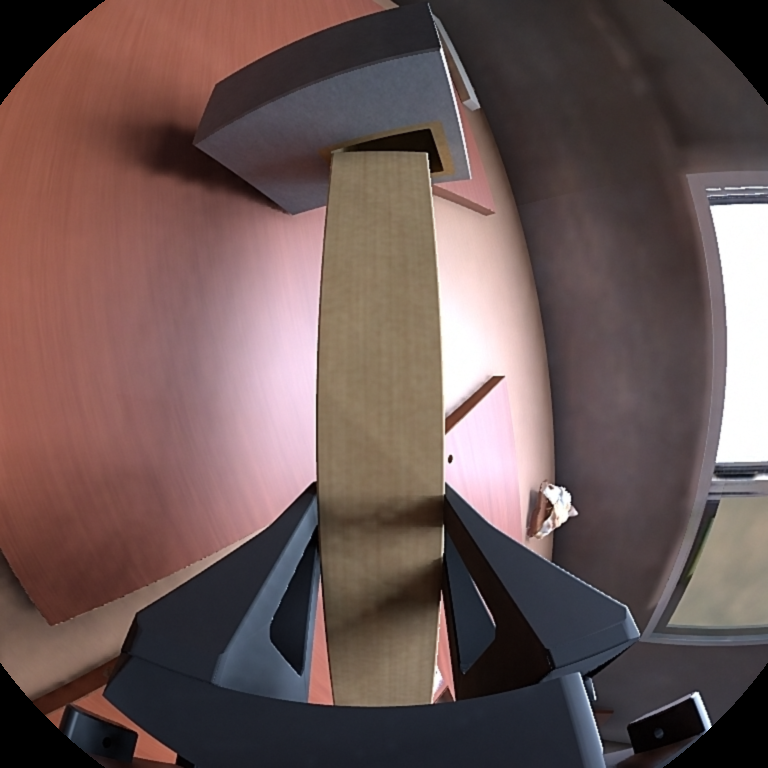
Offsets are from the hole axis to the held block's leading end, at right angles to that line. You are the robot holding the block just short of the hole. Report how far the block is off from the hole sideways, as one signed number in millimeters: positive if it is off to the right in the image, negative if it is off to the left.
-4.5 mm
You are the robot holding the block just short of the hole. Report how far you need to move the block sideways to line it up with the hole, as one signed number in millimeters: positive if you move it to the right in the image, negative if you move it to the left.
+4.5 mm
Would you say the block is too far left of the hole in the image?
Yes
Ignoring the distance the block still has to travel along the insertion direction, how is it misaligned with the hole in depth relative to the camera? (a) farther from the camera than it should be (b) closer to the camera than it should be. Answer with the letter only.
a
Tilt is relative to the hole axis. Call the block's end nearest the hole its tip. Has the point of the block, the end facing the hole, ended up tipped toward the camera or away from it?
Away from it
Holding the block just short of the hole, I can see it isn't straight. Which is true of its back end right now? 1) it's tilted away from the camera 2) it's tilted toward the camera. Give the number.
2
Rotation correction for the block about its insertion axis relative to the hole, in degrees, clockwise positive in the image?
-20
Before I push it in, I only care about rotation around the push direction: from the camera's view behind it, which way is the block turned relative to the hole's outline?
Clockwise
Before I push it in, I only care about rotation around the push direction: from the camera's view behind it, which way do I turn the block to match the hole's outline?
Counterclockwise
